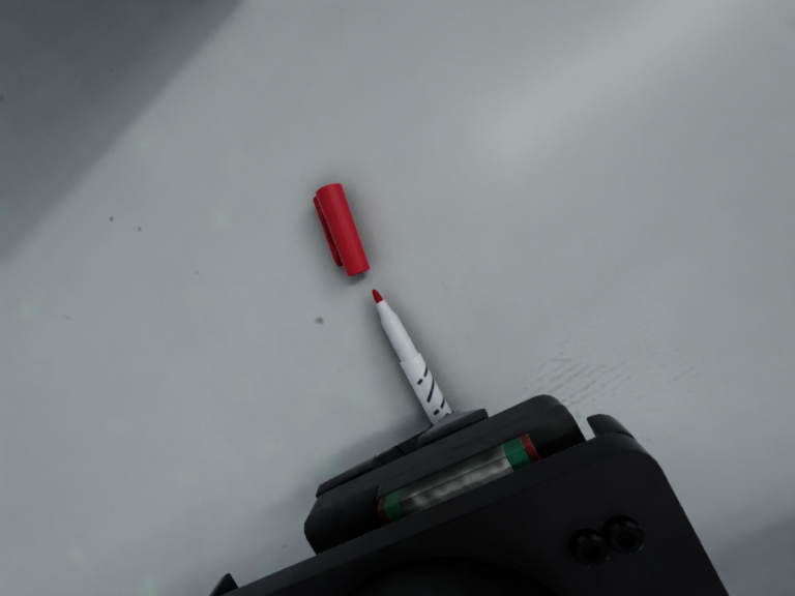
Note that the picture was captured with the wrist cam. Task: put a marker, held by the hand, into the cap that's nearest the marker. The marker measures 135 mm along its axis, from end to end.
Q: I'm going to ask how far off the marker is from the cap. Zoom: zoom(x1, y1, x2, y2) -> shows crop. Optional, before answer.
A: zoom(300, 240, 430, 370)
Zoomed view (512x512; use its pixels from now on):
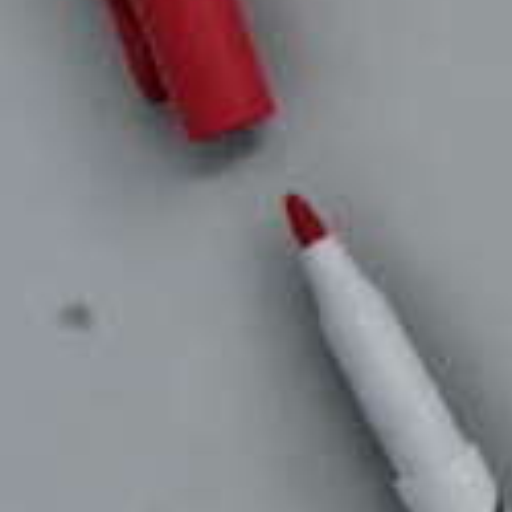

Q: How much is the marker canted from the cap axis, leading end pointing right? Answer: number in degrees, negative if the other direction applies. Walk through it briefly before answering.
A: Leading end at x=288, y=193
30 mm back along its center line: x=412, y=422
If it were straight, that would be at x=376, y=433
The difference has a component of 36.2 px right
At about 8.65 px/mm, that's 36.2 / 8.65 = 4.2 mm
Its back end leans asin(4.2 / 30) = 8° that way, so its leading end points left
Answer: -8

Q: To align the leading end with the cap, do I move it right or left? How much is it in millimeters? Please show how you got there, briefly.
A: Leading end at x=288, y=193, cap at x=233, y=129
Gap along the axis ≈ 9.0 mm
Pushed straight in, it lands at x=262, y=120
Its miss has a component of 30.1 px right
Scale that way ≈ 8.74 px/mm
Offset = 30.1 / 8.74 = 3.4 mm
Answer: Left, 3.4 mm

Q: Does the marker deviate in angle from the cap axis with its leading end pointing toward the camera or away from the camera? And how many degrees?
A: Away, 7°
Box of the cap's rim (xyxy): [194, 116, 272, 143]
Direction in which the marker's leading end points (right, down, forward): [-0.47, -0.88, 0.05]
